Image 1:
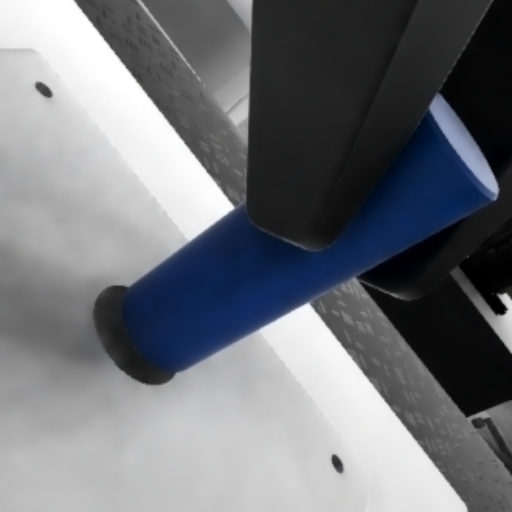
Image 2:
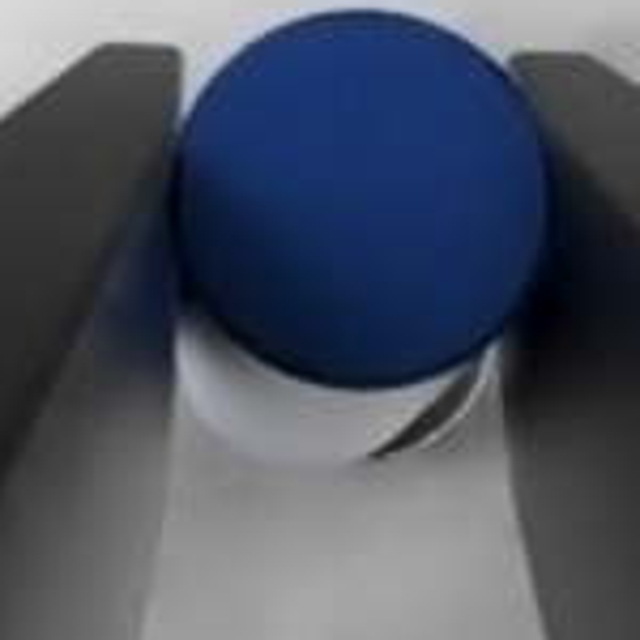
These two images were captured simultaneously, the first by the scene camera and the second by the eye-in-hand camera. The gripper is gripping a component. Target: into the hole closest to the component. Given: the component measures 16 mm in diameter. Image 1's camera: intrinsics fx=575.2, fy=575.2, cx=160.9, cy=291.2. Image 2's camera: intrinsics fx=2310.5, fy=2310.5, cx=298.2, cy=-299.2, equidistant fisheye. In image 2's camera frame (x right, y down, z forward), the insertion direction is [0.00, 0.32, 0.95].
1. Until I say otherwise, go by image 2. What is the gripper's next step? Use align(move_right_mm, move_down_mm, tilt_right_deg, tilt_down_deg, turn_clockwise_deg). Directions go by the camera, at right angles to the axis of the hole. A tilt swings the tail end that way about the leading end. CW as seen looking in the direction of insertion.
align(3.3, -1.4, -2, 4, 0)
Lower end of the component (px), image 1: [159, 326]
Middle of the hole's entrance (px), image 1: [138, 333]
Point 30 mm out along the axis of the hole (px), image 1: [292, 224]
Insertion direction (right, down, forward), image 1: [-0.67, 0.50, 0.55]
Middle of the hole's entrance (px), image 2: [359, 320]
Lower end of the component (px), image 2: [306, 341]
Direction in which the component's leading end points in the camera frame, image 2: [-0.04, 0.39, 0.92]
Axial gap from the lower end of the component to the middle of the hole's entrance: 1.6 mm
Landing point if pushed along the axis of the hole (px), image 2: [306, 342]
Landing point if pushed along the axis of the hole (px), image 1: [153, 331]
